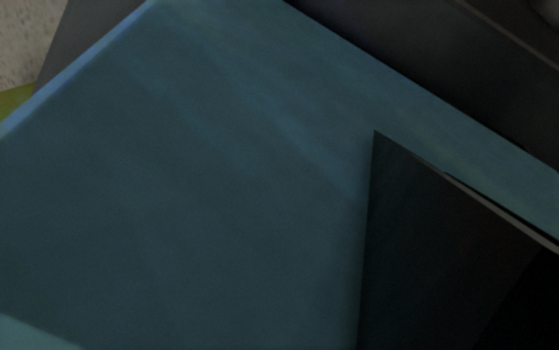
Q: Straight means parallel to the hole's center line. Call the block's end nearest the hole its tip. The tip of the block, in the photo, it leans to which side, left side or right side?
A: right
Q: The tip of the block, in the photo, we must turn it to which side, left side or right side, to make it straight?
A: left
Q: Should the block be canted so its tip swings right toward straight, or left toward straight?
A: Left
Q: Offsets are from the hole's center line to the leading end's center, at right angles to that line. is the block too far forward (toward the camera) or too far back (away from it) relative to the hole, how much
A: too far forward, 4.2 mm
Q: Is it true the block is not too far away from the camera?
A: Yes
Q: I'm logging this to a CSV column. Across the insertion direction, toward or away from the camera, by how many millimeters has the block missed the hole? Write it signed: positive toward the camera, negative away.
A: 4.2
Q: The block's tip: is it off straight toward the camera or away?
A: Away, by 2°.
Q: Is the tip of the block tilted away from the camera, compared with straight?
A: Yes
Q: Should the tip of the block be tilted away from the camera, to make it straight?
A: No
